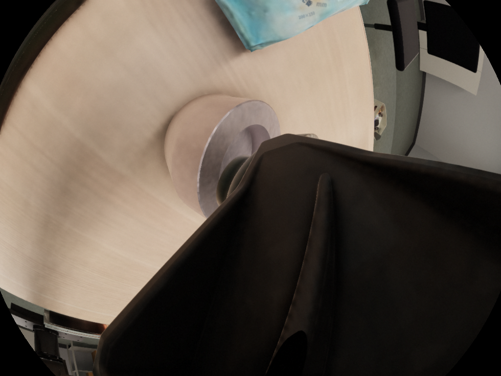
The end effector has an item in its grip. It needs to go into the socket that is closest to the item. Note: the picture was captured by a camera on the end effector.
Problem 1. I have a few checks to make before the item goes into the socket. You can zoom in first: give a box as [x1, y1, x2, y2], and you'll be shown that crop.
[20, 30, 290, 300]
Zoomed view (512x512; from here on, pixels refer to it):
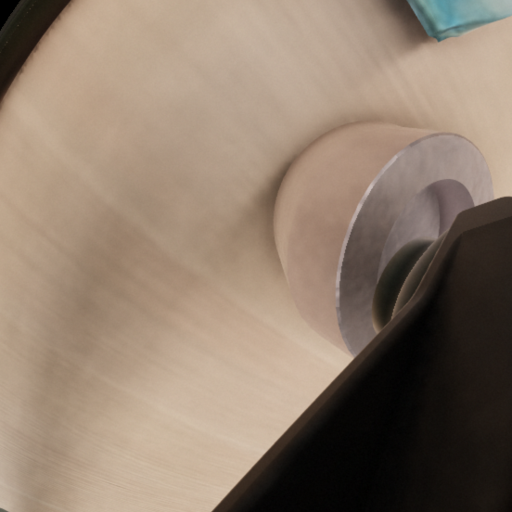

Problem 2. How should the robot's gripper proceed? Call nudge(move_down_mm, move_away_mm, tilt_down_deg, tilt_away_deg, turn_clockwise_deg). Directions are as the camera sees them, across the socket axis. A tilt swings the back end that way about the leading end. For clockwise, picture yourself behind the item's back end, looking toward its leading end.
nudge(-13.0, 32.7, -1, 0, 0)
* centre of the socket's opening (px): (434, 259)
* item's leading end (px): (412, 291)
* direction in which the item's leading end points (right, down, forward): [-0.79, -0.37, 0.48]
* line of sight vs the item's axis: 57 deg
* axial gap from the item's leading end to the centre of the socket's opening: 17.0 mm
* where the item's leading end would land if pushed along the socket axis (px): (372, 272)
